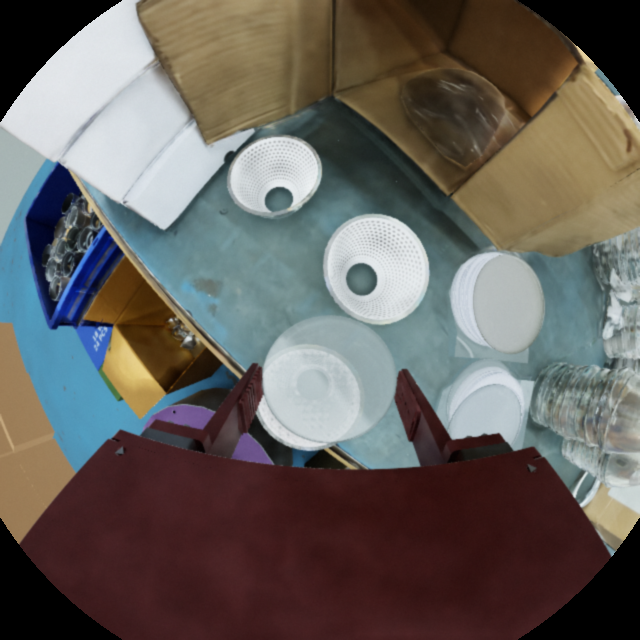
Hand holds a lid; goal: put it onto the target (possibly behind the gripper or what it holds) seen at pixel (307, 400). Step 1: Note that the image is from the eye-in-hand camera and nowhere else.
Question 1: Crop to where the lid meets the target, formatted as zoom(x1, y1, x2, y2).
zoom(170, 270, 450, 550)
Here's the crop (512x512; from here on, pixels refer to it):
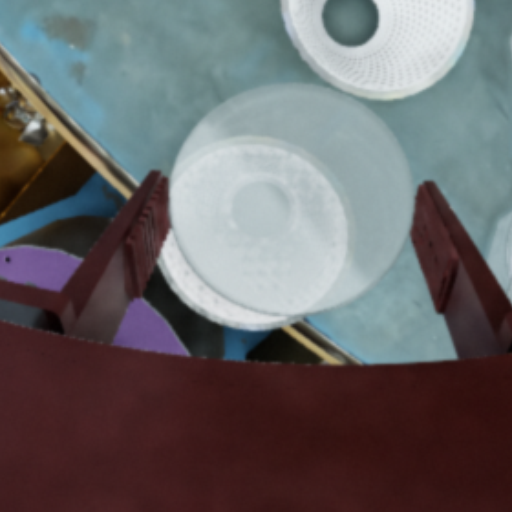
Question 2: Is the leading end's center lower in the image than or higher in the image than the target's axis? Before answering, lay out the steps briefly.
Leading end at (291, 207), target at (252, 239)
Gap along the axis ≈ 10.8 mm
Pushed straight on, it lands at (291, 200)
Its miss has a component of 38.7 px up in the image
Scale that way ≈ 2.62 px/mm
Offset = 38.7 / 2.62 = 14.8 mm
Answer: higher
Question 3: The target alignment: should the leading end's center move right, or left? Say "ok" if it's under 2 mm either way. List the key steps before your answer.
Leading end at (291, 207), target at (252, 239)
Gap along the axis ≈ 10.8 mm
Pushed straight on, it lands at (291, 200)
Its miss has a component of 39.5 px right
Scale that way ≈ 2.73 px/mm
Offset = 39.5 / 2.73 = 14.5 mm
Answer: left
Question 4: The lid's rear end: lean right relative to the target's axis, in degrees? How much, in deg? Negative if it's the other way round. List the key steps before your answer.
Leading end at (291, 207)
10 mm back along its center line: (291, 216)
If it were straight, that would be at (291, 213)
The difference has a component of 0.0 px right
At about 3.12 px/mm, that's 0.0 / 3.12 = 0.0 mm
Its rear end leans asin(0.0 / 10) = 0° that way
Answer: 0
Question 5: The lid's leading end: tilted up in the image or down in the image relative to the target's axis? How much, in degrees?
up, 5°
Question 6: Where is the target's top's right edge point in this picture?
(356, 238)
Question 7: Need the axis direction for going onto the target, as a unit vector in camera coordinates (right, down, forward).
[0.04, 0.03, 1.00]
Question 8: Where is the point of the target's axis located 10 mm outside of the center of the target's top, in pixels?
(249, 246)
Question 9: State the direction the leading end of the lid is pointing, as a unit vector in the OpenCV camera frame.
[0.04, -0.06, 1.00]
